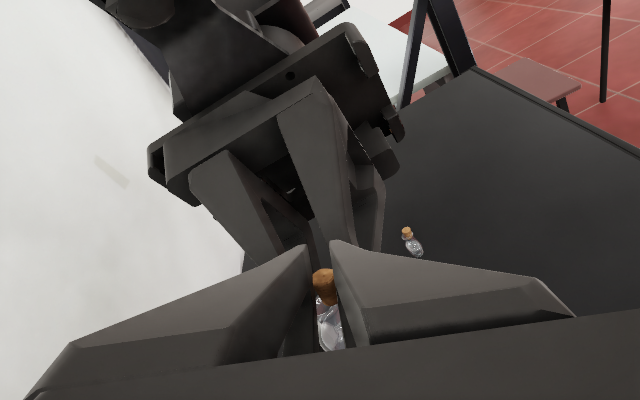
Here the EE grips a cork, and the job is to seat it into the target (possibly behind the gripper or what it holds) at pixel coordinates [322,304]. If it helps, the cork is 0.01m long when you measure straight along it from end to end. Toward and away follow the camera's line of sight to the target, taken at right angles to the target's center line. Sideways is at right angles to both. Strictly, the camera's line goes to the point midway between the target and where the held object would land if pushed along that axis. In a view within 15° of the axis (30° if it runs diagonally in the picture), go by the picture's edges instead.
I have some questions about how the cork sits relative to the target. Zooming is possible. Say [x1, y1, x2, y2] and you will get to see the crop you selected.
[300, 230, 400, 330]
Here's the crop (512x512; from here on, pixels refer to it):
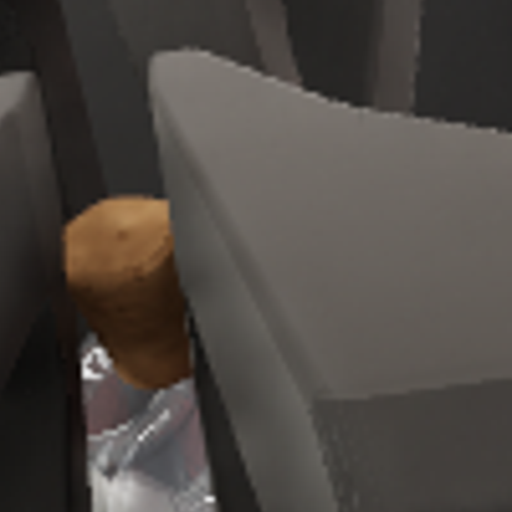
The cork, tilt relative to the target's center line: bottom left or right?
left
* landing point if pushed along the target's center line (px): (176, 376)
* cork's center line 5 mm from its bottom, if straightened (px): (122, 309)
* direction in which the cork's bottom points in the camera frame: [0.31, 0.84, 0.45]
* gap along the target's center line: 1.1 mm
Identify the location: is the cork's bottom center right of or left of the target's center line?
right
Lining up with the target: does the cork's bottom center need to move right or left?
left
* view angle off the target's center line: 51°
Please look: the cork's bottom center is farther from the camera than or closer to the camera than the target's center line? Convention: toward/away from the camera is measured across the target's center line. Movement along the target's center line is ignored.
closer
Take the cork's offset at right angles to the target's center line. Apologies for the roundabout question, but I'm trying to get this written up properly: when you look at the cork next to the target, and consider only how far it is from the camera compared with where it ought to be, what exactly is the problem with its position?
It's too close to the camera
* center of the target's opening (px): (114, 381)
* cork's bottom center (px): (166, 364)
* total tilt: 13°
